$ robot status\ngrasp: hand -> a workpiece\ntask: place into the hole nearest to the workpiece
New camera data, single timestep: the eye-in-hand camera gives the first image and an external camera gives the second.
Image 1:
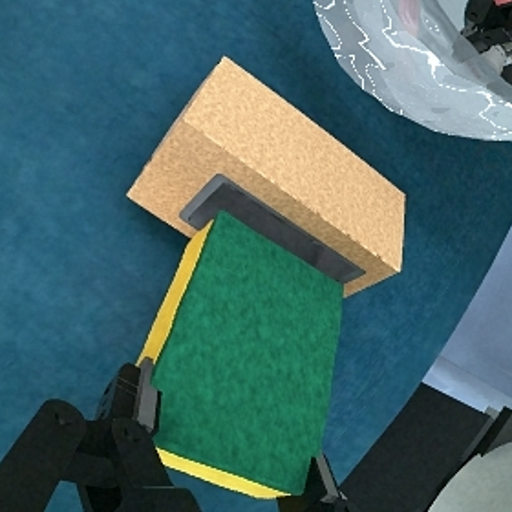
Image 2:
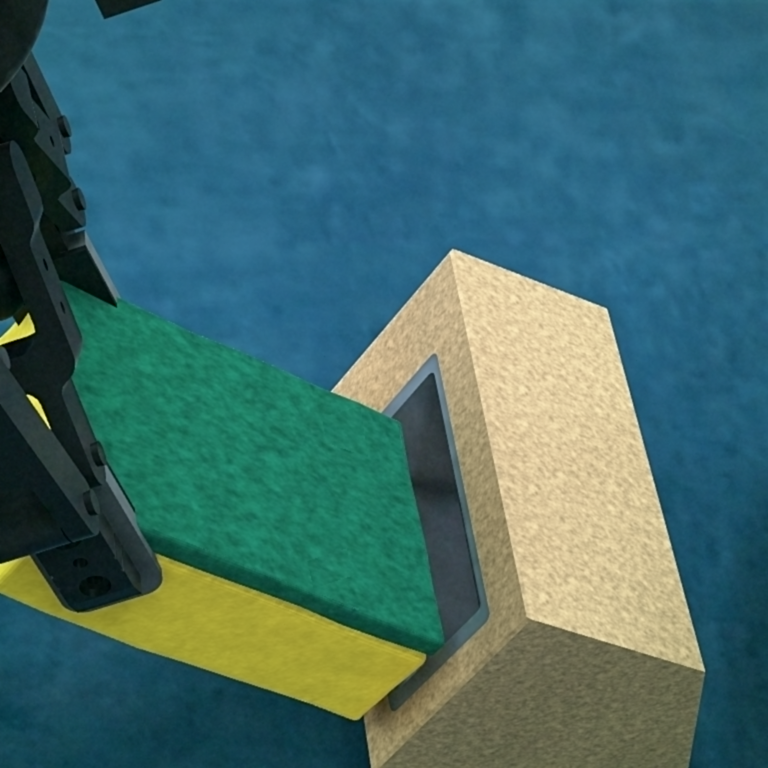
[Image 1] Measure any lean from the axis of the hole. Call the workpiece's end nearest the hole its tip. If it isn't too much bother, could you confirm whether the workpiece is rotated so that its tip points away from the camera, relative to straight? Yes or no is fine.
Yes

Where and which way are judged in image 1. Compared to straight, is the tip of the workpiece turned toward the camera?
No

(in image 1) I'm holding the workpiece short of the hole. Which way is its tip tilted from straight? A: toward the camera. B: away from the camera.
B

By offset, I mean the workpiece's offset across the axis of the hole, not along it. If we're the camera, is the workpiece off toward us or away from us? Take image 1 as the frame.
away from us

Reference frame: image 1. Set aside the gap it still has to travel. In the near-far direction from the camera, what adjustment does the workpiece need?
Move it nearer the camera.

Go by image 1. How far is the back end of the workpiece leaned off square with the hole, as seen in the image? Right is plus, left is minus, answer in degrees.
2°

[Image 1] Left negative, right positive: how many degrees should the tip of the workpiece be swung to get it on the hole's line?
2°
